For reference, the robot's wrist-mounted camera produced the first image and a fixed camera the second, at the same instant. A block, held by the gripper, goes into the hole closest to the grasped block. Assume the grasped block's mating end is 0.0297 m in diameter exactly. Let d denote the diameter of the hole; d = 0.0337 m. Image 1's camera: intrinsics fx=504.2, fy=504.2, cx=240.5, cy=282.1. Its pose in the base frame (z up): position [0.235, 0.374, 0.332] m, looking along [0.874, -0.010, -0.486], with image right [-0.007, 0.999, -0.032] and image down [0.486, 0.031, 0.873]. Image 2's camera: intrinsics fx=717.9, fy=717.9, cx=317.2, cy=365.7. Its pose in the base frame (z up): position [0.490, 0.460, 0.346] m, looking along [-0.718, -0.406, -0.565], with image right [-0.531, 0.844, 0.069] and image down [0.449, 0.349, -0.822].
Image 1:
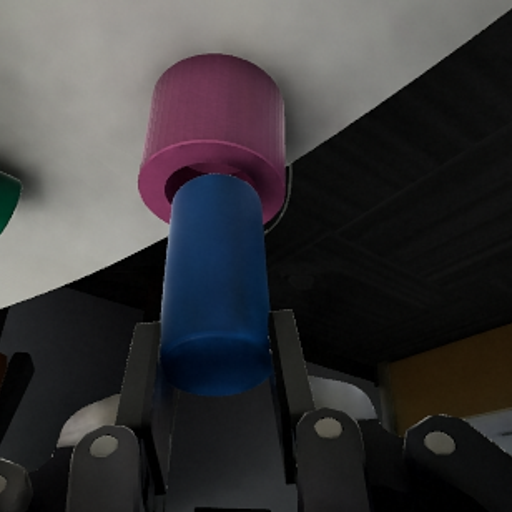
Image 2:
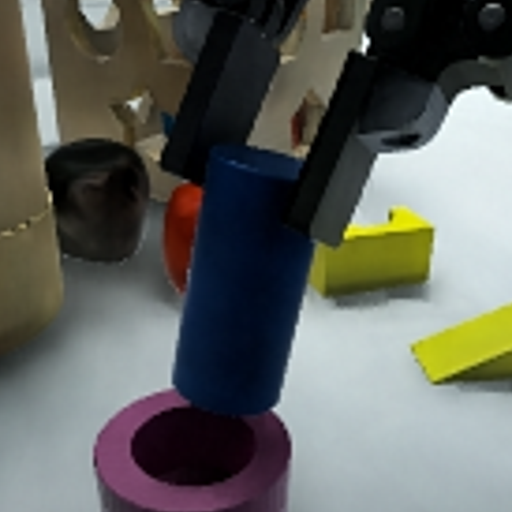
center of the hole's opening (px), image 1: (211, 194)
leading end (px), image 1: (216, 208)
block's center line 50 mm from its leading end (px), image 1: (218, 332)
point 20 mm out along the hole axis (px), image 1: (208, 241)
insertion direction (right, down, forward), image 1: [0.03, -0.87, 0.49]
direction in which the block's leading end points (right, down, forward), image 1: [-0.04, -0.75, 0.66]
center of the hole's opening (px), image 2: (194, 443)
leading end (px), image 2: (225, 389)
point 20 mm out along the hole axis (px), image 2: (192, 383)
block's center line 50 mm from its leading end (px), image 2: (264, 208)
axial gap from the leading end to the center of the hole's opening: 14 mm
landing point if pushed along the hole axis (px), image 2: (226, 428)
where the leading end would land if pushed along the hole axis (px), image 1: (219, 176)

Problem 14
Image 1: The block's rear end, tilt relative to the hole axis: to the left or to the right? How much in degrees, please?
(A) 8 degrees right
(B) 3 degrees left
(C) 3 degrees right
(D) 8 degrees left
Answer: C

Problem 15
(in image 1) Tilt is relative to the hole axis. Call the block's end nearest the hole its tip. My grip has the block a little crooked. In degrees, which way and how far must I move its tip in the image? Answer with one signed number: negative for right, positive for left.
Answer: -3°

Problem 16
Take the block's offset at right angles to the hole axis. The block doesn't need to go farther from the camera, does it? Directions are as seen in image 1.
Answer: Yes, it does.

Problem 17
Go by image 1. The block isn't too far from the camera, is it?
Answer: No, it isn't.

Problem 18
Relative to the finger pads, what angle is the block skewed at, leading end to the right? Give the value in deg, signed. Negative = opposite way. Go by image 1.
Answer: 3

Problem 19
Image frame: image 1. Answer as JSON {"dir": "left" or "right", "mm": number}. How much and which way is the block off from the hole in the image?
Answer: {"dir": "right", "mm": 2}

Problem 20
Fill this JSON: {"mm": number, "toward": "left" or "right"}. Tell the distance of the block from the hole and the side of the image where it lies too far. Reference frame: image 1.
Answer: {"mm": 2, "toward": "right"}

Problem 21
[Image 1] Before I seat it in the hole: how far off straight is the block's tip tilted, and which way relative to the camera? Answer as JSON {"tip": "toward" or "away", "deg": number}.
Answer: {"tip": "away", "deg": 13}

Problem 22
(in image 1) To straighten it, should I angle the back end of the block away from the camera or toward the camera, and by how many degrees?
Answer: Away from the camera, 13 degrees
